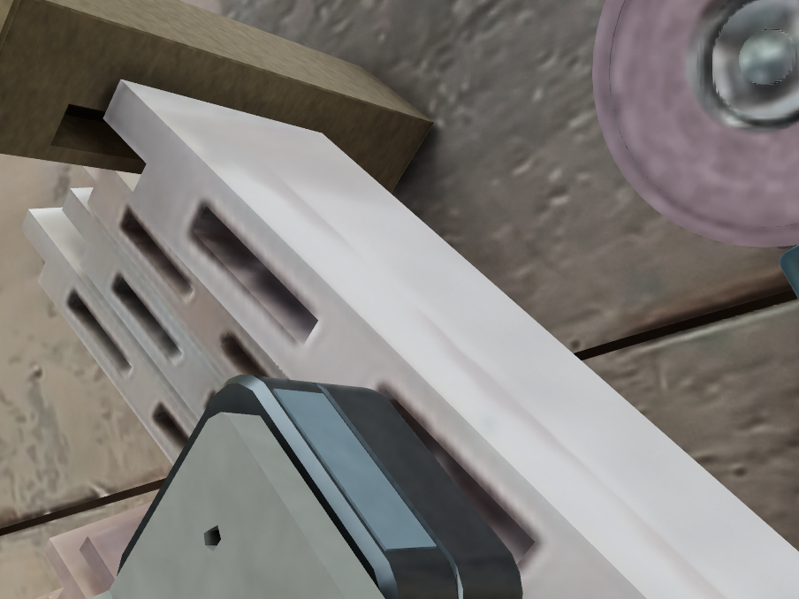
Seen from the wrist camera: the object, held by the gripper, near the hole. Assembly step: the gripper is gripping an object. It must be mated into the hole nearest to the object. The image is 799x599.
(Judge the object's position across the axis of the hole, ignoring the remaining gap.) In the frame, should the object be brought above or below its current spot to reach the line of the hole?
Below

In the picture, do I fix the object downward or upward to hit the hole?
Fix it downward in the picture.

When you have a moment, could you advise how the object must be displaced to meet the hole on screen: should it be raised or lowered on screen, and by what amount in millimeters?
Lowered, 14.3 mm

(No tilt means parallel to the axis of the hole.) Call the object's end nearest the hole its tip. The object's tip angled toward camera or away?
away

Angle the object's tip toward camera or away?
toward

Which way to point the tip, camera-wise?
Toward the camera.
